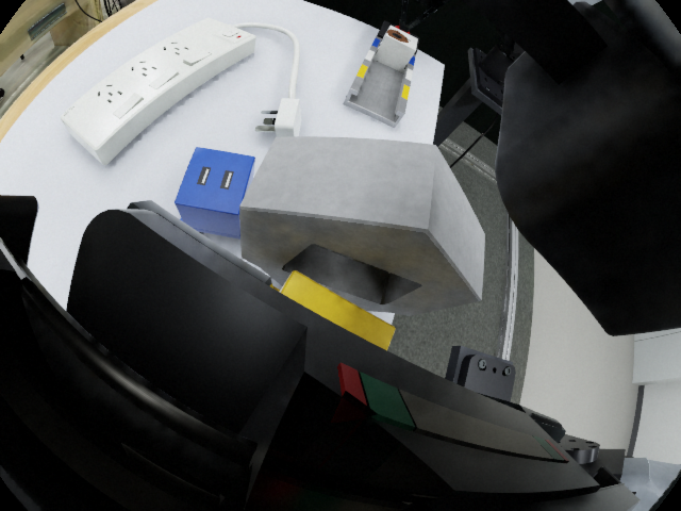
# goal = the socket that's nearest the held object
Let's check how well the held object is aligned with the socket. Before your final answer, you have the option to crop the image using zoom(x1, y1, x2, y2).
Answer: zoom(210, 130, 510, 430)
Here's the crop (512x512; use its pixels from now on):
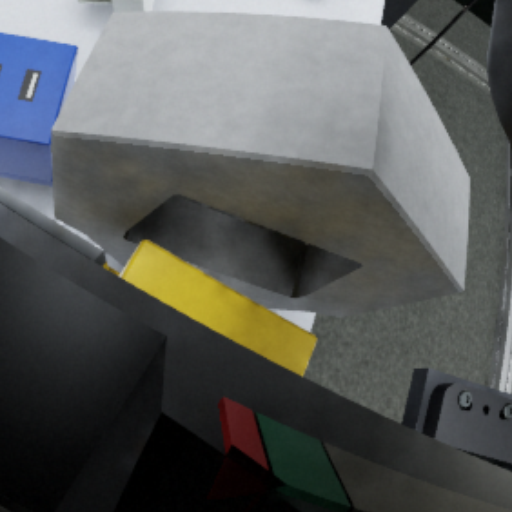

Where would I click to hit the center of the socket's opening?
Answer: (239, 254)

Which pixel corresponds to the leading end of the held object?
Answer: (205, 305)

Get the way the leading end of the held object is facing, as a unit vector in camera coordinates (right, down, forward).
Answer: [0.41, -0.79, 0.45]

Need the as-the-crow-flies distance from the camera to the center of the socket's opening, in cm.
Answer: 11.9 cm

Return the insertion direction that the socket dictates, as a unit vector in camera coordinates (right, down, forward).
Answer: [0.25, -0.89, 0.37]

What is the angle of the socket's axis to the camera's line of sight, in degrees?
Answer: 72 degrees

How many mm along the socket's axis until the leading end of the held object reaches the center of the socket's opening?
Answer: 13.8 mm

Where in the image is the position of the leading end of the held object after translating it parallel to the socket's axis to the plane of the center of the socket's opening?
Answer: (219, 254)

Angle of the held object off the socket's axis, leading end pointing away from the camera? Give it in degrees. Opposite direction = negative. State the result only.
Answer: 6

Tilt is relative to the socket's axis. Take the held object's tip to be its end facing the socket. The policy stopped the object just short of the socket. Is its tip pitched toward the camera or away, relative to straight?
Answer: Its tip is pitched away from the camera.

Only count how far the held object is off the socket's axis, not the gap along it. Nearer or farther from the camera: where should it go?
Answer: nearer

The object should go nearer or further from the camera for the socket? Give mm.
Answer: Nearer, 4.1 mm.

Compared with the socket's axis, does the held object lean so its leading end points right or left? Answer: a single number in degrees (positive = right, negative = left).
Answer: 10

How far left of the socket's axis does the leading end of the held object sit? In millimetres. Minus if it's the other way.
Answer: 4.9

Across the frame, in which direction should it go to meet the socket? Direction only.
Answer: right
